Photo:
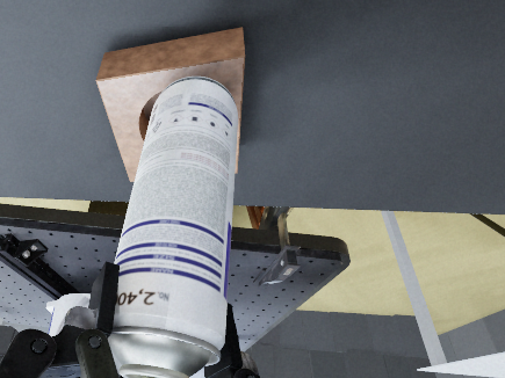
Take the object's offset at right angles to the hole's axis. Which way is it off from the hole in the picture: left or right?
Right

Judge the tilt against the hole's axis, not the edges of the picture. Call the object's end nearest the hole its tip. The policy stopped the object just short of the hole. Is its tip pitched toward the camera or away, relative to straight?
Its tip is pitched toward the camera.

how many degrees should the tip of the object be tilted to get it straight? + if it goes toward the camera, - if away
-2°

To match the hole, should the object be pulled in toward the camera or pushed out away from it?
Pushed out

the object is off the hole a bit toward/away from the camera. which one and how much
toward, 18.9 mm

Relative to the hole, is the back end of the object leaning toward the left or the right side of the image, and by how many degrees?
Toward the left side, 4 degrees
